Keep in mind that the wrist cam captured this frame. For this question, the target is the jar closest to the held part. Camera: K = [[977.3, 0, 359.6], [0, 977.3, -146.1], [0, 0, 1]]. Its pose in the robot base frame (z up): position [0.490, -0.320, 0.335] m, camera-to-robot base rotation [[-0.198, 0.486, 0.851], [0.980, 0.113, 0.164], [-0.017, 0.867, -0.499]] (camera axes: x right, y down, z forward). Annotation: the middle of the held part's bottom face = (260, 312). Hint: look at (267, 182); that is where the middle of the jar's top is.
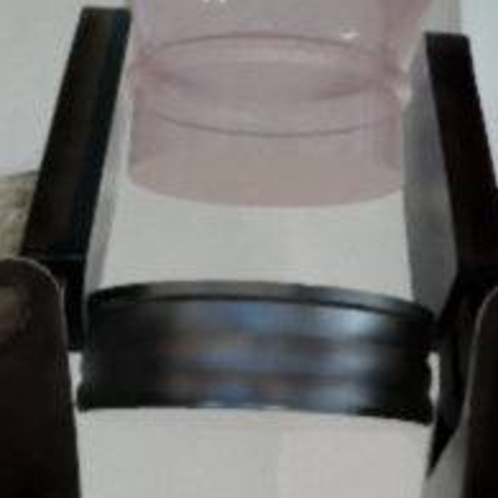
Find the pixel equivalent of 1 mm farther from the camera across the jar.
1.5
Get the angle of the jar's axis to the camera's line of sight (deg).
79
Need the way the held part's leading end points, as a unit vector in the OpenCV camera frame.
[0.03, -0.84, 0.55]
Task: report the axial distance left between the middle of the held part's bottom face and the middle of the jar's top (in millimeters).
16
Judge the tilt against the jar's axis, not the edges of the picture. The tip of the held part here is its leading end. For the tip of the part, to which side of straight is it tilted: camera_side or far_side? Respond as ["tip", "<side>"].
["tip", "far_side"]
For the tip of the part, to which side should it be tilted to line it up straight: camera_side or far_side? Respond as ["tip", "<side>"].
["tip", "camera_side"]
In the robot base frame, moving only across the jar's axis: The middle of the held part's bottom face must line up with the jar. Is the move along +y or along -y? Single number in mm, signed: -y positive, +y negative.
0
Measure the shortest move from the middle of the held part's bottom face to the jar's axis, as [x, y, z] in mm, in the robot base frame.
[0.6, 0.0, 0.0]
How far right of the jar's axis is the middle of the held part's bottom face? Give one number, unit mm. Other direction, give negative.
0
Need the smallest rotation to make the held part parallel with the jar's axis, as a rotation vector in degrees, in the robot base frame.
[-1, 3, 0]
